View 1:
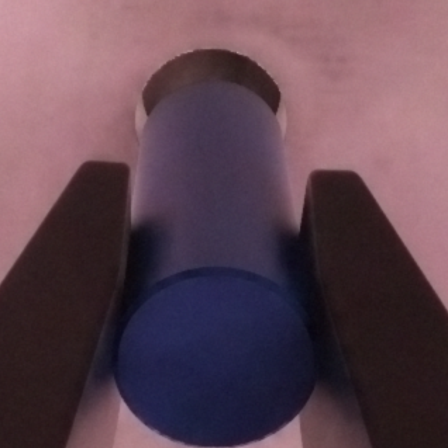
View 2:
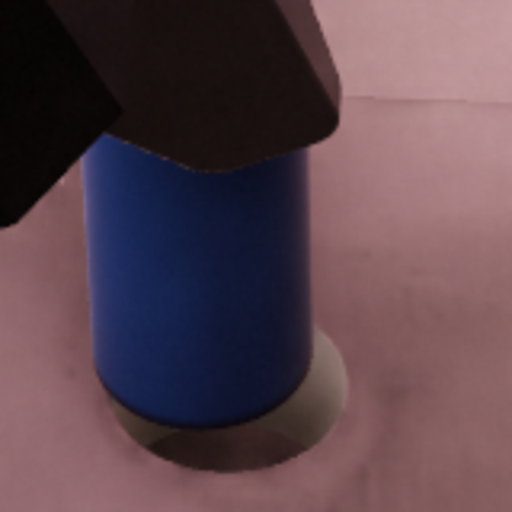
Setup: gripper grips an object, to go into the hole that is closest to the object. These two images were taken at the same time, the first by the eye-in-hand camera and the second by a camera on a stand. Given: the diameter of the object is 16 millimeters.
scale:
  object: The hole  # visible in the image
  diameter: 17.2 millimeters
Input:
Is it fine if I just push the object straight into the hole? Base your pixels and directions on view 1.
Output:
No. Move the object 1.8 mm nearer to the camera. Then guide it straight in.
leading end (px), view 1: (211, 146)
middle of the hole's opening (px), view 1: (210, 123)
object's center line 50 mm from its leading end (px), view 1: (215, 363)
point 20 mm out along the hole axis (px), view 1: (209, 180)
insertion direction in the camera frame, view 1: [0.05, -0.37, 0.93]
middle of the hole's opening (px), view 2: (227, 383)
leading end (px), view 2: (202, 353)
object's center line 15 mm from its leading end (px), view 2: (197, 208)
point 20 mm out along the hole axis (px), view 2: (229, 188)
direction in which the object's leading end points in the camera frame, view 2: [0.01, 0.68, 0.73]
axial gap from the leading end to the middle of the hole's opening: 3.3 mm
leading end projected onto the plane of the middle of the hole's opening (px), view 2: (202, 384)
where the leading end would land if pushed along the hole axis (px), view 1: (211, 138)
